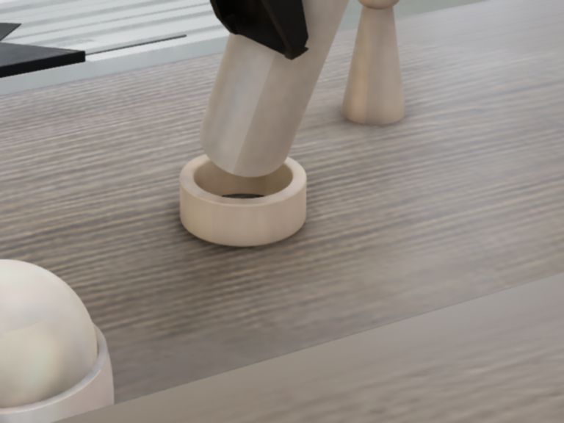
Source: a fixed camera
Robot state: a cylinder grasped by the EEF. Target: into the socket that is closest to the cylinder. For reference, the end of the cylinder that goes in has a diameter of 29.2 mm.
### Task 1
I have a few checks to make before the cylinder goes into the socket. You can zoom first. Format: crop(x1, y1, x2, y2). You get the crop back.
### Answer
crop(80, 0, 420, 340)
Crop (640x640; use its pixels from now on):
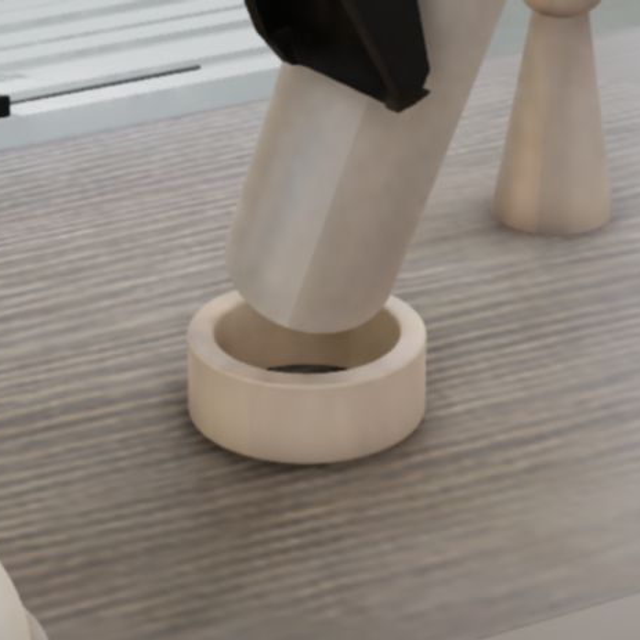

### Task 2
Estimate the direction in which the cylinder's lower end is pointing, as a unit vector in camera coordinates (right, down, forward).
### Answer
[-0.22, 0.54, 0.81]

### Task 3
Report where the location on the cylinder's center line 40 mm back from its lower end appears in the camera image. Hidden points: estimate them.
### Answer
(360, 117)

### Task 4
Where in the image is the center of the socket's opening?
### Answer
(306, 329)

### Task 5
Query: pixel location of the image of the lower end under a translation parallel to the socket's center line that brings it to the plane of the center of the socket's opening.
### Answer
(309, 329)

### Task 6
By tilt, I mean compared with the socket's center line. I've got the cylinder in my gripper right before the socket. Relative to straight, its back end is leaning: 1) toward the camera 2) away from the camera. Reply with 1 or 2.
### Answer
1

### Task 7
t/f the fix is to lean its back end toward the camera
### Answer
false

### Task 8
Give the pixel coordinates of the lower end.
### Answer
(309, 262)

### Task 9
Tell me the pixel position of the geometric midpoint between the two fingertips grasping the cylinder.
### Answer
(427, 16)

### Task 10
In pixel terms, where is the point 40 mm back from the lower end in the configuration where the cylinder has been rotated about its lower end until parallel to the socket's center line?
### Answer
(309, 40)

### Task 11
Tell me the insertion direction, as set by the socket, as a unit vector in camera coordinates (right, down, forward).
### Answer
[-0.01, 0.88, 0.47]

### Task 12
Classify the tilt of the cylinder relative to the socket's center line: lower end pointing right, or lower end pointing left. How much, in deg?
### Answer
Left, 12 degrees

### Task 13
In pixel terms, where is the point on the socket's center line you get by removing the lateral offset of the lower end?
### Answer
(306, 262)
